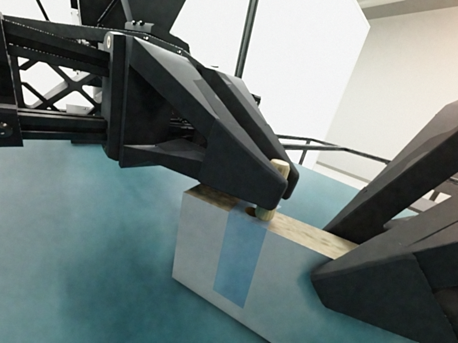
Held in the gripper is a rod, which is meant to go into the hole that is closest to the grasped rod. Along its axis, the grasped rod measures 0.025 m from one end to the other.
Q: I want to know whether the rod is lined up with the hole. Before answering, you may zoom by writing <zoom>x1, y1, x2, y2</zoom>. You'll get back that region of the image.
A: <zoom>220, 140, 320, 240</zoom>
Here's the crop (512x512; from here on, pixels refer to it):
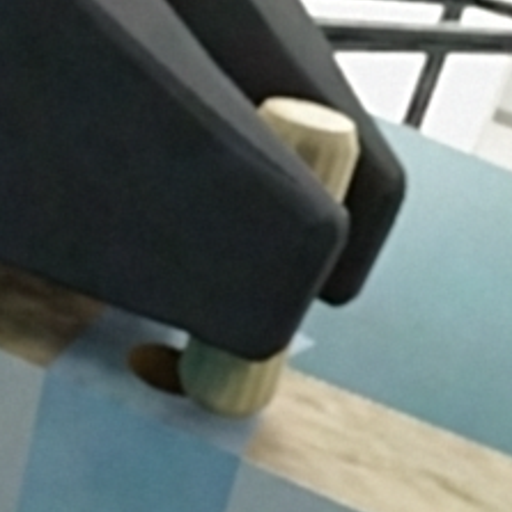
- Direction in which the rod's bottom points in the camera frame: [-0.20, 0.92, 0.33]
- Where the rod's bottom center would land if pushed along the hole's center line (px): (220, 399)
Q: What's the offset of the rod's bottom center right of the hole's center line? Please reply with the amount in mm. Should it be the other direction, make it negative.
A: 4
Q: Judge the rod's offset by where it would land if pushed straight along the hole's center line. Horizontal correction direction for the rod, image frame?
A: left
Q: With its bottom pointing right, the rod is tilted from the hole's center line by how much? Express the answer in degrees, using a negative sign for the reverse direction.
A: 1
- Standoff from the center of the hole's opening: 0 mm
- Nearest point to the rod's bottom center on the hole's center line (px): (173, 366)
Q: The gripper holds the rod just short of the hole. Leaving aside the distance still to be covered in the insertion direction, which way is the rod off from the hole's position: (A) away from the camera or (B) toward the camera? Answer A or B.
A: B
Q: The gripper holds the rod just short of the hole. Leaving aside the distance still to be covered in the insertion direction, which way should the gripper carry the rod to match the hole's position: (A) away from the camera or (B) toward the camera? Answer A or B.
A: A
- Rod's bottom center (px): (221, 395)
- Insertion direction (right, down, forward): [-0.21, 0.92, 0.34]
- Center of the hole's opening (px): (172, 369)
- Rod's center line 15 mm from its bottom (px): (272, 233)
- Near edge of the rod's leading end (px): (215, 420)
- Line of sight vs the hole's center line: 60°
